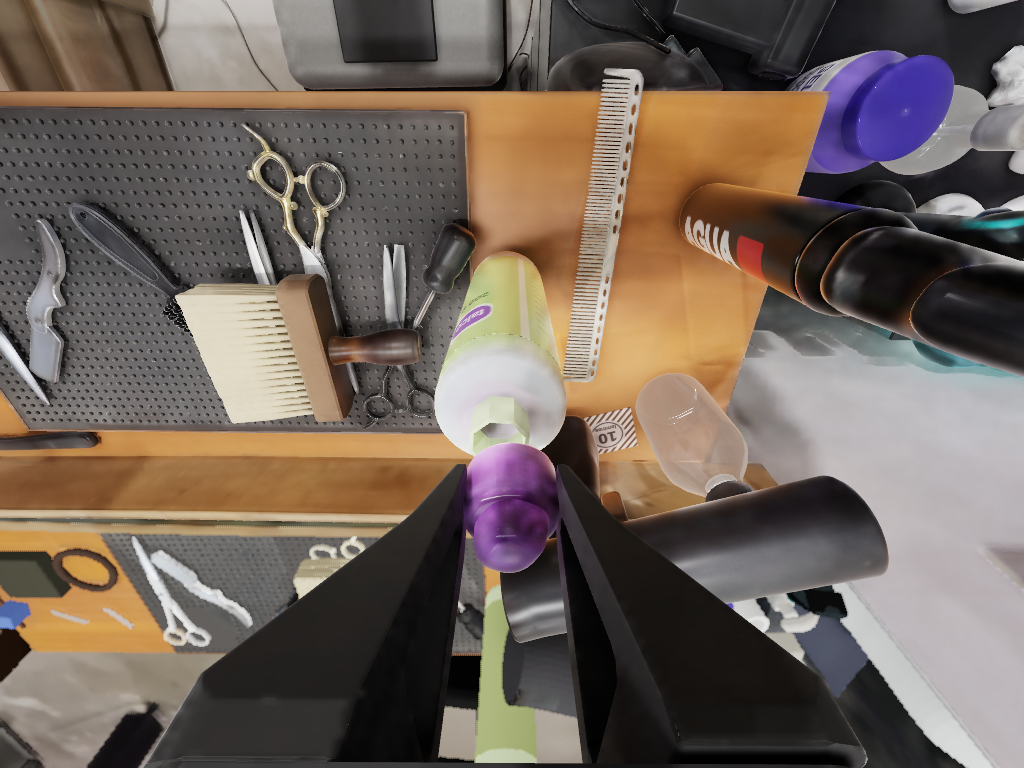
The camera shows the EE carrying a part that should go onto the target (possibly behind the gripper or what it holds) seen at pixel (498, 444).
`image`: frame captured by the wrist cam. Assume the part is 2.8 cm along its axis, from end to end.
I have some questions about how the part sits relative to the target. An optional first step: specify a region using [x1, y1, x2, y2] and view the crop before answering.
[370, 380, 580, 590]
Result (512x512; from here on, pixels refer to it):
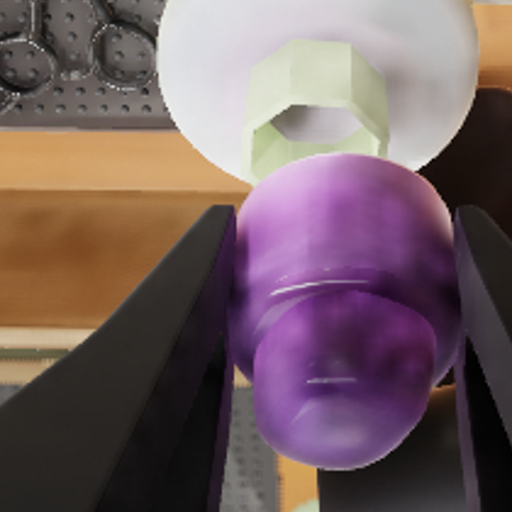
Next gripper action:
Swing the part's back end 3° to the near side, pivoting on its leading end. Shift the part 4.3 mm left and 1.9 mm to the far side. Then push it straight on.
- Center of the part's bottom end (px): [343, 229]
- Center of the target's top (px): [313, 157]
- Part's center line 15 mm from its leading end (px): [344, 325]
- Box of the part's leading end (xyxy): [235, 147, 450, 301]
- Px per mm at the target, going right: 7.0
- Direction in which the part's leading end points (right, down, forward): [-0.01, -0.55, 0.83]
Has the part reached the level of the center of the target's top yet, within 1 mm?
No
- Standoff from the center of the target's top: 16.7 mm
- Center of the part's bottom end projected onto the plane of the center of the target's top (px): [344, 147]
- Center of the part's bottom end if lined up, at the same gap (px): [309, 239]
